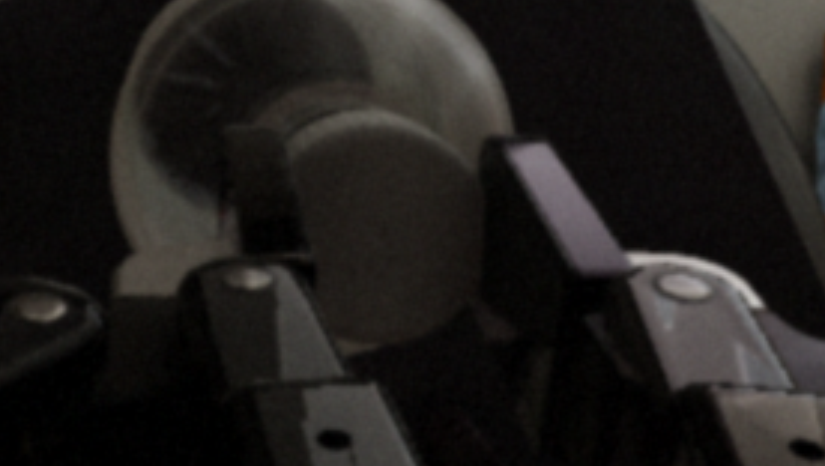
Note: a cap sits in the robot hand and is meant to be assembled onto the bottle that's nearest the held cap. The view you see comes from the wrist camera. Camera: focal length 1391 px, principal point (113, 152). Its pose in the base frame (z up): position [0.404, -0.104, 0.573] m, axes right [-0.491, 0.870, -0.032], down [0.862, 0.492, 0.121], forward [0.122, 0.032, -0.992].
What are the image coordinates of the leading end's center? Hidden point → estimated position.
(362, 218)

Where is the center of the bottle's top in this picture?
(338, 188)

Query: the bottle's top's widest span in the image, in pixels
214 px

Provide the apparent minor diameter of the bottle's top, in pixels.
207 px

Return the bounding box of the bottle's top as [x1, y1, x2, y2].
[233, 83, 444, 290]

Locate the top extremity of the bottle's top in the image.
(340, 82)

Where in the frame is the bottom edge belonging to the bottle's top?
(336, 292)

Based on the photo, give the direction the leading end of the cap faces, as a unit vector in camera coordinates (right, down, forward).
[0.02, -0.11, 0.99]

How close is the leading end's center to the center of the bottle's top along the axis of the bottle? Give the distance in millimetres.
Unclear when looking along the axis: roughly 7 to 27 mm. A side view would settle it.

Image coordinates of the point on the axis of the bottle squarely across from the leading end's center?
(351, 203)

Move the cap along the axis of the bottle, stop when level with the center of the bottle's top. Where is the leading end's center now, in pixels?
(348, 201)

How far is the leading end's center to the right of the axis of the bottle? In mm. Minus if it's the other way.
1.4

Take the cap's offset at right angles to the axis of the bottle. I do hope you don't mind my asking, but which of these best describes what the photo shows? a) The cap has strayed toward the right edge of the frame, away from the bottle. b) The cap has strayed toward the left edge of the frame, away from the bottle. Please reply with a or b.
a

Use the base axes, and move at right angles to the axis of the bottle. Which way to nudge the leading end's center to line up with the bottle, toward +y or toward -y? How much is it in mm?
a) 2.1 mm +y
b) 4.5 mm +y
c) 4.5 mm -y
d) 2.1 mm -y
d

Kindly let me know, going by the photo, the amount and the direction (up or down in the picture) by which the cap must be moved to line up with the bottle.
Up, 1.8 mm

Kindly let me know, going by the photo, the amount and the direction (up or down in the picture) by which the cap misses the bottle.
Down, 1.8 mm

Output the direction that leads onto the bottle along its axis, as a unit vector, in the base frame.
[0.00, 0.00, -1.00]

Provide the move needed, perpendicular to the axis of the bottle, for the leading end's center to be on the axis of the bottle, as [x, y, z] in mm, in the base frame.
[-0.9, -2.1, 0.0]

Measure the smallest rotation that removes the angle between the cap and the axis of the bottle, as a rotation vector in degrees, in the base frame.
[0, 1, 0]

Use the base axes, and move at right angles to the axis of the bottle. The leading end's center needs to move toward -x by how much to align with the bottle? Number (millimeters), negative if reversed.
0.9
